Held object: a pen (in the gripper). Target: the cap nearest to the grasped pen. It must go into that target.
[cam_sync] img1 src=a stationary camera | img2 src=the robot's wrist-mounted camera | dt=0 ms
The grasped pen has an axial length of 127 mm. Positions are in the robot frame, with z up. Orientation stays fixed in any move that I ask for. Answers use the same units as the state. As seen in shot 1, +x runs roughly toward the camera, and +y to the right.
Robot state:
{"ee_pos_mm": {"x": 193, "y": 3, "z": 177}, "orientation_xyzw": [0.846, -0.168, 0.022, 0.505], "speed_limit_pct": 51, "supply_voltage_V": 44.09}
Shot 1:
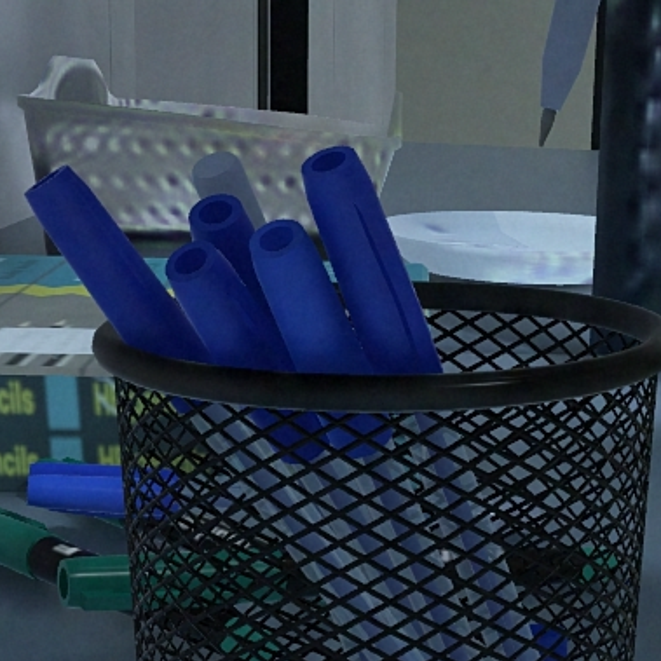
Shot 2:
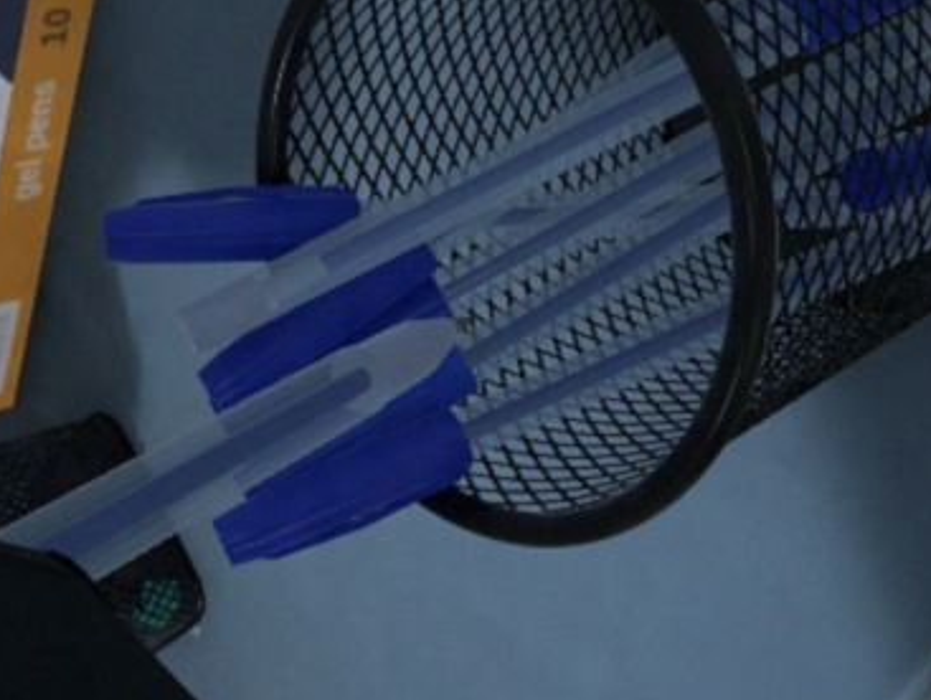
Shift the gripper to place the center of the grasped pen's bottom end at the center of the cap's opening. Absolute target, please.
{"x": 193, "y": 4, "z": 96}
